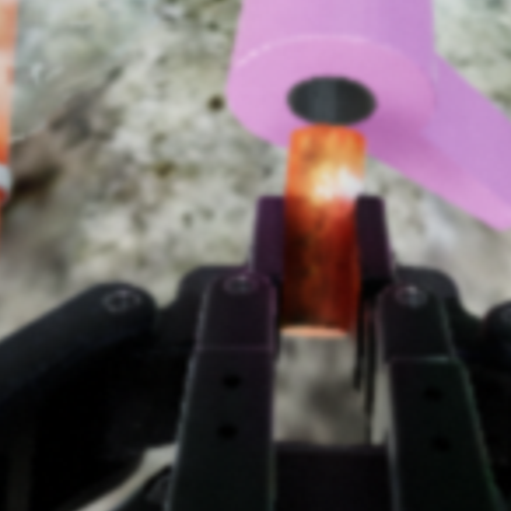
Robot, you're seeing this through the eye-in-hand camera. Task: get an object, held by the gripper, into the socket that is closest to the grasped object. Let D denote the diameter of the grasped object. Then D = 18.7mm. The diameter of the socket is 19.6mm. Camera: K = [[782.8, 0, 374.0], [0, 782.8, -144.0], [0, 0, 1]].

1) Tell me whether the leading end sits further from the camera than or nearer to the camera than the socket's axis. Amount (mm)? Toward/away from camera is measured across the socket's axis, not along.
further, 2 mm
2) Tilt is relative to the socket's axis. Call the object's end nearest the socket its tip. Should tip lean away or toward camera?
away
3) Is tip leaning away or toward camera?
toward
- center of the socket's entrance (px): (331, 102)
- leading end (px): (328, 138)
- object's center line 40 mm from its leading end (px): (314, 328)
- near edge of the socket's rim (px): (333, 79)
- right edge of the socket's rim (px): (370, 104)
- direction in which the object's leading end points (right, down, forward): [0.04, -0.78, 0.62]
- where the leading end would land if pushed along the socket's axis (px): (330, 106)
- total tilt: 11.7°
